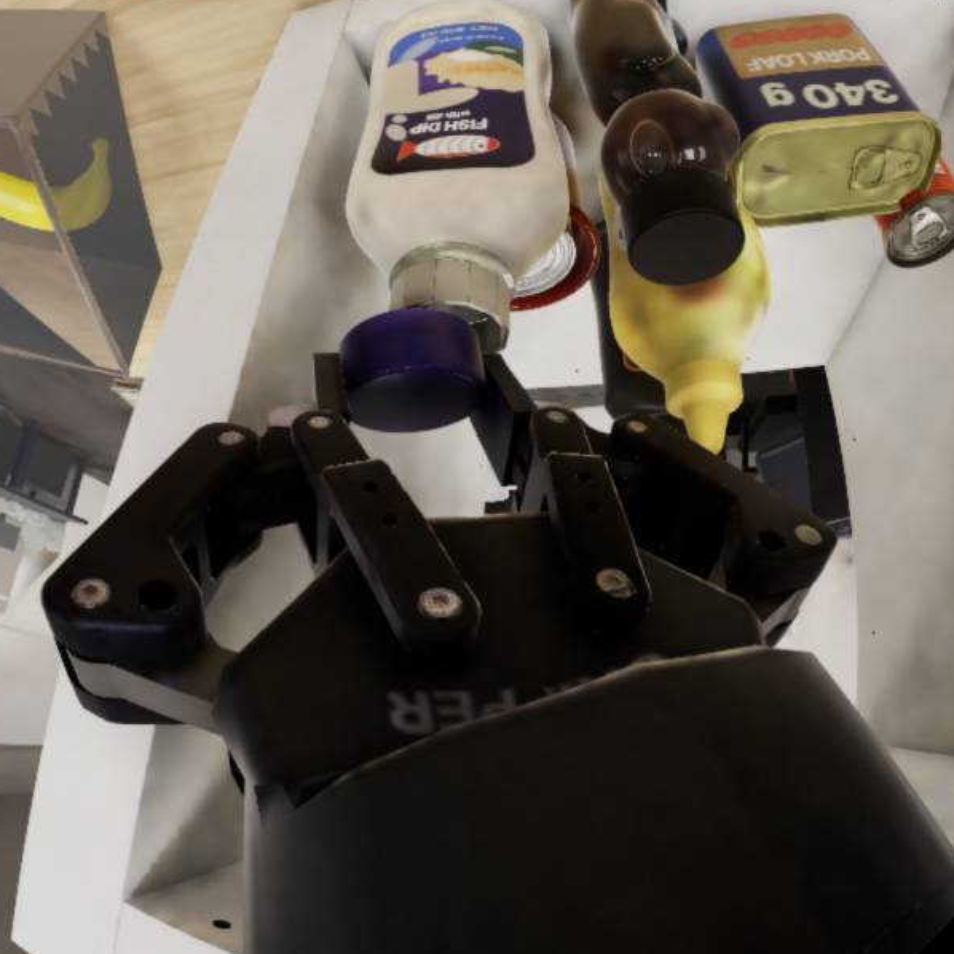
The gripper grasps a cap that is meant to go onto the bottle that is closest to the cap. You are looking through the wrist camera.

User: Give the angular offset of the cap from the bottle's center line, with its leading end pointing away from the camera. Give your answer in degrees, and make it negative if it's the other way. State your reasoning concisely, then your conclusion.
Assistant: If it were straight, the cap would be seen about 61° from end-on
It's seen about 60° from end-on
Its rear end leans 61 - 60 = 1° toward the camera, so its leading end points away from the camera
=> 1
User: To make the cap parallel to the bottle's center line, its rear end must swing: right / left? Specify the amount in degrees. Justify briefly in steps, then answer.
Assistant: Leading end at (407, 348)
10 mm back along its center line: (410, 380)
If it were straight, that would be at (403, 380)
The difference has a component of 6.9 px right
At about 3.63 px/mm, that's 6.9 / 3.63 = 1.9 mm
Its rear end leans asin(1.9 / 10) = 11° that way, so its leading end points left
=> left, 11°
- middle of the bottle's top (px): (447, 335)
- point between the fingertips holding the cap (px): (405, 382)
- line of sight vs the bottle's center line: 59°
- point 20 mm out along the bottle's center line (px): (442, 397)
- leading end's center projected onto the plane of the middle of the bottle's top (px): (410, 327)
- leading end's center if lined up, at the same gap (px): (446, 357)
